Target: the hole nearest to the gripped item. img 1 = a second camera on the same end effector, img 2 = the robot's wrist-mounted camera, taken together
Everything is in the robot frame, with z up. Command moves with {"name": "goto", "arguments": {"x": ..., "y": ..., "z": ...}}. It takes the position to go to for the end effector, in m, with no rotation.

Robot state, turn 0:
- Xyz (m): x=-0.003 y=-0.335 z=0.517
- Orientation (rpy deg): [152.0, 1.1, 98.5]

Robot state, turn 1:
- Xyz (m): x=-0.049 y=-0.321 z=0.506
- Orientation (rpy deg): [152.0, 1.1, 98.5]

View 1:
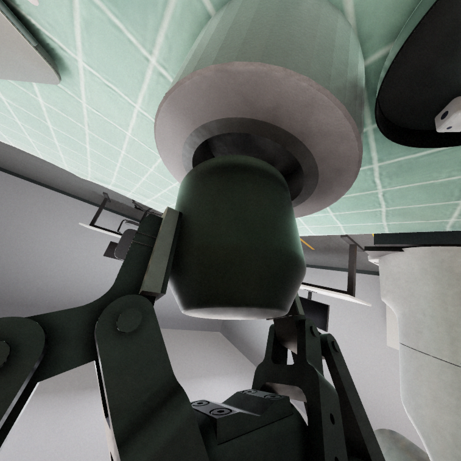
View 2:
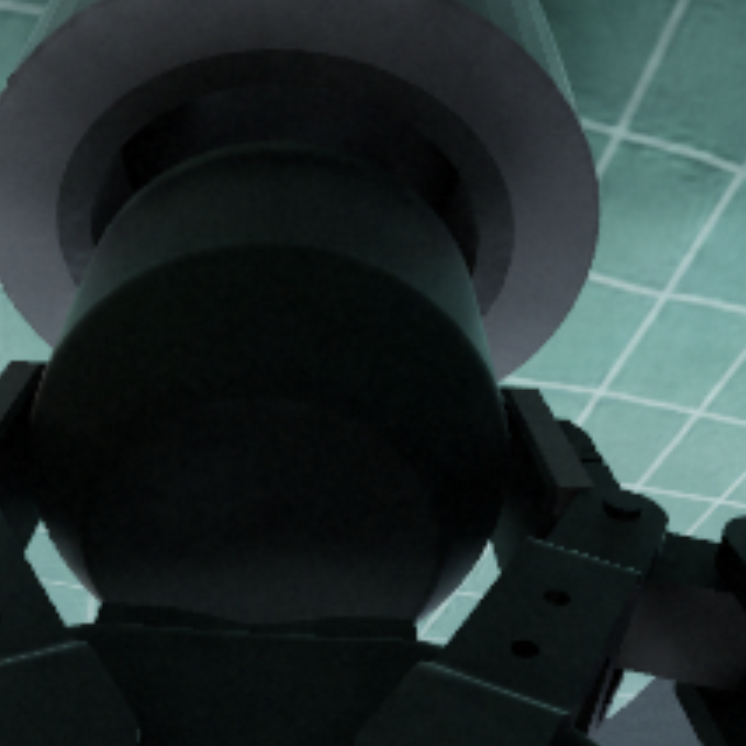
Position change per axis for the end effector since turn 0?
x=-0.046 y=0.014 z=-0.011
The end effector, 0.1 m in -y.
{"name": "goto", "arguments": {"x": -0.049, "y": -0.421, "z": 0.506}}
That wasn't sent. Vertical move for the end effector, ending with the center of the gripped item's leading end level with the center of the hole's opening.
{"name": "goto", "arguments": {"x": -0.049, "y": -0.321, "z": 0.487}}
